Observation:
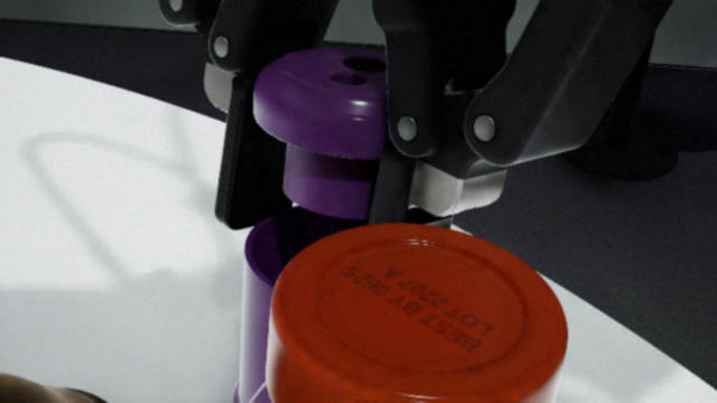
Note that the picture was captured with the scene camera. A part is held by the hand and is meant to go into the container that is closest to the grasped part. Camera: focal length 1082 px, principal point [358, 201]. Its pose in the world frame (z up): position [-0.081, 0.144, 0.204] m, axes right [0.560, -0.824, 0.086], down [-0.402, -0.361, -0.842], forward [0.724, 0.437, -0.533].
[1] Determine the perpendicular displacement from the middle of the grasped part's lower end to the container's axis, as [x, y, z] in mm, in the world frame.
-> [-1.7, 0.7, 0.0]
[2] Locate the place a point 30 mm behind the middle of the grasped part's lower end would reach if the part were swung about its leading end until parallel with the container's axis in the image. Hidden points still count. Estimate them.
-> [355, 77]
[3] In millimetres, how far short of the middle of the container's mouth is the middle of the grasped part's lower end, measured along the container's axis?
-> 16.1 mm
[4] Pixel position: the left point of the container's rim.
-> [251, 242]
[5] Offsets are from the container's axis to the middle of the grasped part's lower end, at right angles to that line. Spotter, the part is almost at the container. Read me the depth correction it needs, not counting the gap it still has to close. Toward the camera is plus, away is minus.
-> +1.1 mm
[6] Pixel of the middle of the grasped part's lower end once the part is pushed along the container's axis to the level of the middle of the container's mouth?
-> [339, 248]
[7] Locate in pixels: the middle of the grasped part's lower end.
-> [344, 192]
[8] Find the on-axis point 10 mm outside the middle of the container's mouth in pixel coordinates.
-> [335, 215]
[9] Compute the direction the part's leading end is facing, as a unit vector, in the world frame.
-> [-0.13, -0.06, -0.99]
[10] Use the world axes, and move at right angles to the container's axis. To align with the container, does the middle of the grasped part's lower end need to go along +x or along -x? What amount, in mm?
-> -x, 1.7 mm
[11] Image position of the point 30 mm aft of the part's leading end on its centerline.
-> [359, 70]
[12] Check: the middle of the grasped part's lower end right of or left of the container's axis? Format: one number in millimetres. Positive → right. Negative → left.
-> 1.5
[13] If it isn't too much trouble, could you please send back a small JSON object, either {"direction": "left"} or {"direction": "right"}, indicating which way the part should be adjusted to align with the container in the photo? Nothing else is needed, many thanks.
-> {"direction": "left"}
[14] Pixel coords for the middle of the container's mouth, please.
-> [332, 250]
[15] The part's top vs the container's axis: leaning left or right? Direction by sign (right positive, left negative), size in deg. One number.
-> 1
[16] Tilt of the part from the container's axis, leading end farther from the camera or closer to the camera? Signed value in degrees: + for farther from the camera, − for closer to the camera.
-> -8
